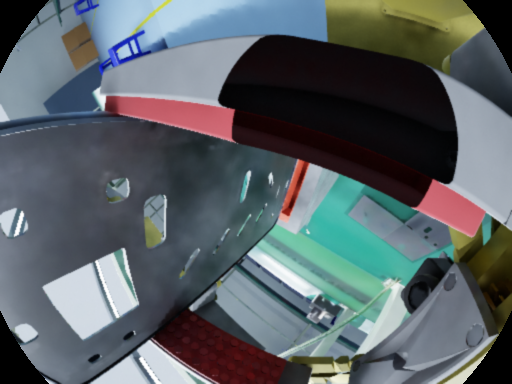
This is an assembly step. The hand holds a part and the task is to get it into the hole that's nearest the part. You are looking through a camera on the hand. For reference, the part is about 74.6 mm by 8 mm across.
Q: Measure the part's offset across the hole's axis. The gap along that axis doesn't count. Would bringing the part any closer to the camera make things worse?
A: Yes
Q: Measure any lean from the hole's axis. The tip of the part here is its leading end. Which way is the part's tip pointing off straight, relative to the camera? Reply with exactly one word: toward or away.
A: away
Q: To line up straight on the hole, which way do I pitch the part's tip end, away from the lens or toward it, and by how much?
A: Toward the lens, 3°
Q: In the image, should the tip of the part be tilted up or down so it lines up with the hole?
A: down
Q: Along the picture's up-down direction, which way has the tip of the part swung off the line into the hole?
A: Upward
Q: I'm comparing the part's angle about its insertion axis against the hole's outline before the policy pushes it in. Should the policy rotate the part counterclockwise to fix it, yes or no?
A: No.
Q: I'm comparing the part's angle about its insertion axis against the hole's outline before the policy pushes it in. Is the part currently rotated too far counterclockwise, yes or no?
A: Yes.
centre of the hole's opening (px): (297, 179)
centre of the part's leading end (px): (285, 181)
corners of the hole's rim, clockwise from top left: (306, 138), (316, 141), (289, 216), (280, 212)
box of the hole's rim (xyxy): [280, 138, 316, 216]
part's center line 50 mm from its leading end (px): (254, 198)
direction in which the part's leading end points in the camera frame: [0.45, -0.23, 0.86]
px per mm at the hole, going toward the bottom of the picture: 1.1
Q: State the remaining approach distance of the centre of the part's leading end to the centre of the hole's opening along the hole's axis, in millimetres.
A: Unclear at this size: roughly 30 to 49 mm. A closer look would help.
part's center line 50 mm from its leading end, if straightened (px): (248, 195)
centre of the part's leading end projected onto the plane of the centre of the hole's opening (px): (300, 175)
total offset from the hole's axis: 4.8 mm
